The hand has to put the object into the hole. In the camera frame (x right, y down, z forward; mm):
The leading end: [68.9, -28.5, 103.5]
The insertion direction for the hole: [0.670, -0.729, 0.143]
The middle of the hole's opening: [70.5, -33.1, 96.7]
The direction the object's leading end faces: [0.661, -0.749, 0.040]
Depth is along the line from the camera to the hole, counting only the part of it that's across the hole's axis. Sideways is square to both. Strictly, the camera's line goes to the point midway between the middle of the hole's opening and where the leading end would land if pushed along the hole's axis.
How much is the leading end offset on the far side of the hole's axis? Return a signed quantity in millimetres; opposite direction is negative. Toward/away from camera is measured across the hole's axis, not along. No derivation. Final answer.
7.6
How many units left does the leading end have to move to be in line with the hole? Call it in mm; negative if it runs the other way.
-0.6
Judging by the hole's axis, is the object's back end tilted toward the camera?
No
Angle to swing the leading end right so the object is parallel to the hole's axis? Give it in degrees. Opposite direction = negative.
-1
